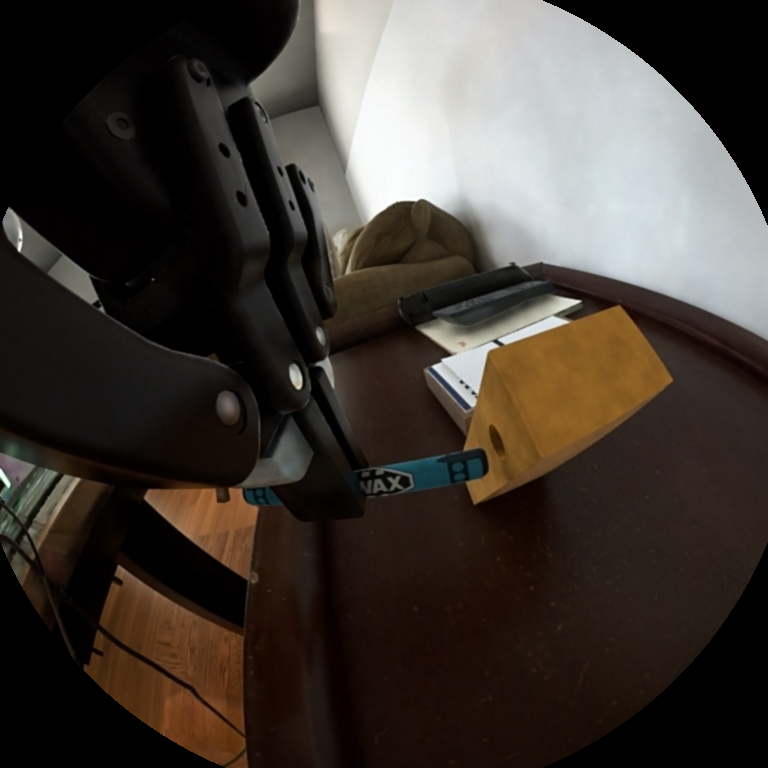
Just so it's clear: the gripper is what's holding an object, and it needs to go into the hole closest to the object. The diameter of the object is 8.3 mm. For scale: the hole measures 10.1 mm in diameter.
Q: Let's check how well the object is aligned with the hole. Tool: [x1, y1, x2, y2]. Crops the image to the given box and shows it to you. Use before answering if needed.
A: [400, 340, 570, 510]
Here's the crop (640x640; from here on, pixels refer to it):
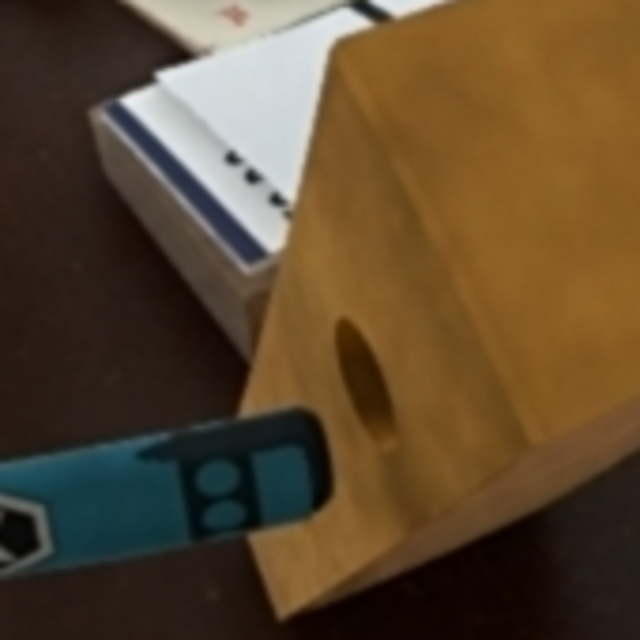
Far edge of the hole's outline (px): (347, 393)

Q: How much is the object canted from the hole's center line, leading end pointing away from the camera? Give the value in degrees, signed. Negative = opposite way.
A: -6

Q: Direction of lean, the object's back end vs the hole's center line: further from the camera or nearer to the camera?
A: Further
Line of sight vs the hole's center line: 74 degrees
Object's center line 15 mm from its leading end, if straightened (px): (132, 528)
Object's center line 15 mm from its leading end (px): (124, 496)
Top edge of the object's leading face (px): (320, 401)
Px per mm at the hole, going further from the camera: 3.9
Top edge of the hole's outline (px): (338, 318)
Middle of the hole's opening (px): (364, 384)

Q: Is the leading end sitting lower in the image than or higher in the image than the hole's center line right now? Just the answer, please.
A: Lower

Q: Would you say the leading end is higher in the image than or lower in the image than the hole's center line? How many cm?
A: 0.36 cm lower
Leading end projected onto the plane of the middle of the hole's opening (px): (376, 434)

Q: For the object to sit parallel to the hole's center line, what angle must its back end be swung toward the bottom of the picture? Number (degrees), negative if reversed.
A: 9
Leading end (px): (330, 453)

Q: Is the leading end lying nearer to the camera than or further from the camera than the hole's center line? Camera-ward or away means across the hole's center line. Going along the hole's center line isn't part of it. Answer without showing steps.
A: Further
